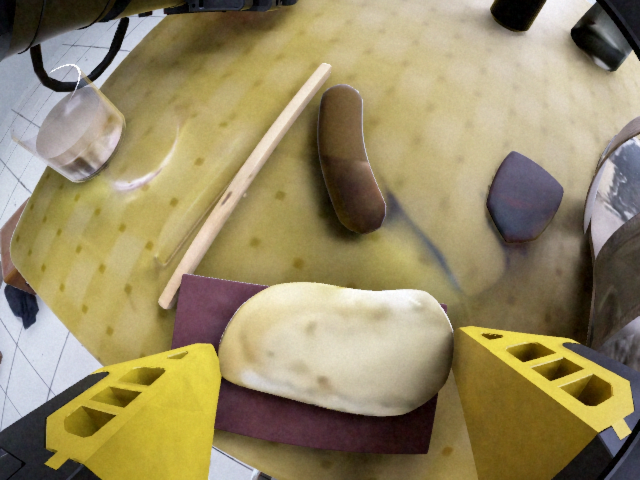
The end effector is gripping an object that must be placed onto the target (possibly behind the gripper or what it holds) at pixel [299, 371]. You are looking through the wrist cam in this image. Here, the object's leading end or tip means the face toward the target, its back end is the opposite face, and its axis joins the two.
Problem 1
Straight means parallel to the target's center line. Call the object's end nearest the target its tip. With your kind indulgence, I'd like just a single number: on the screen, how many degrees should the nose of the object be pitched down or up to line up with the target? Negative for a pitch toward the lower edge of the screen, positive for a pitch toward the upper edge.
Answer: -7.7°

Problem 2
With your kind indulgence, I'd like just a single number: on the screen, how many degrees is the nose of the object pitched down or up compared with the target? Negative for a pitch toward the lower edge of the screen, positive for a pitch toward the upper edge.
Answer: +7.7°

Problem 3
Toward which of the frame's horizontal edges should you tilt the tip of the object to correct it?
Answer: Toward the bottom edge

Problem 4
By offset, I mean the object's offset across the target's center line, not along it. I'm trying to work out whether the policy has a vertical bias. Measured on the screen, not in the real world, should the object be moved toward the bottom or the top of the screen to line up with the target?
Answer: Bottom

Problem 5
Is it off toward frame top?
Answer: Yes

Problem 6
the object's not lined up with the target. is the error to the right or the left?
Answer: to the right

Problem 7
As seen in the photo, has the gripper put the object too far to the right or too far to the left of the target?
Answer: It has put it too far to the right.

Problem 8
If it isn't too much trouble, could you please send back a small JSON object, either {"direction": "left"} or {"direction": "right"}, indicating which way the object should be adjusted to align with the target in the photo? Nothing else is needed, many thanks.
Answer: {"direction": "left"}
